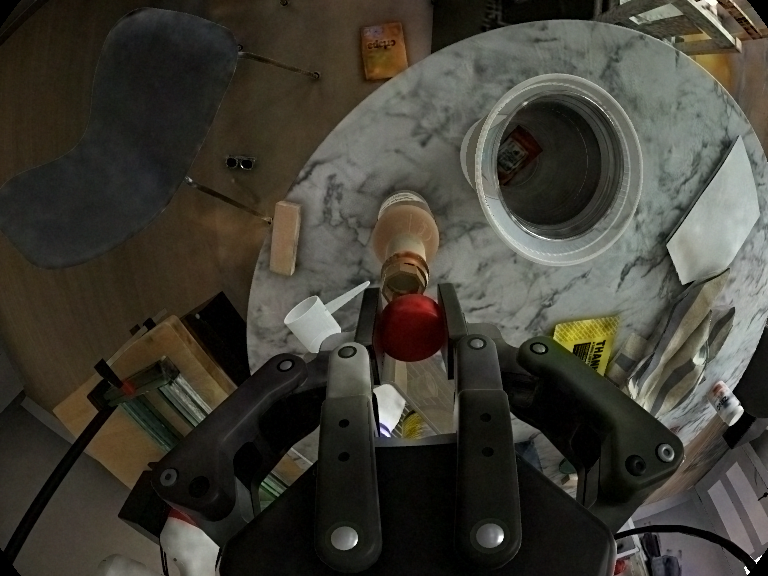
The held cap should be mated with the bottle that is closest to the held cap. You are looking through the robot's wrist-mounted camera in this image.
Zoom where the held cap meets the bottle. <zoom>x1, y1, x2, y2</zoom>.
<zoom>380, 230, 500, 350</zoom>
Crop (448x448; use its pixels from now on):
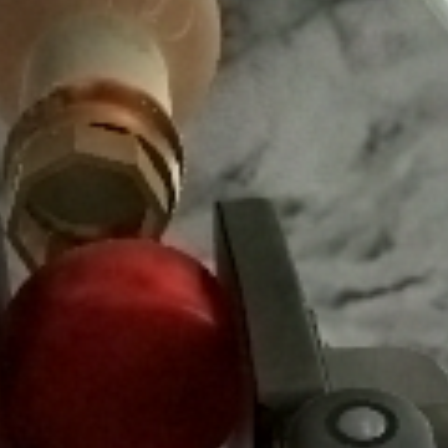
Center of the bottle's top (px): (85, 226)
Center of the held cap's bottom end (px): (115, 337)
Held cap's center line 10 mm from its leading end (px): (114, 388)
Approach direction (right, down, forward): [0.07, -0.44, 0.90]
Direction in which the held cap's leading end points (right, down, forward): [0.08, -0.44, 0.90]
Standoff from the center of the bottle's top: 27 mm
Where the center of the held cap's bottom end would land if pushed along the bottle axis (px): (113, 227)
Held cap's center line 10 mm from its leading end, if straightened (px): (115, 389)
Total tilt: 1°
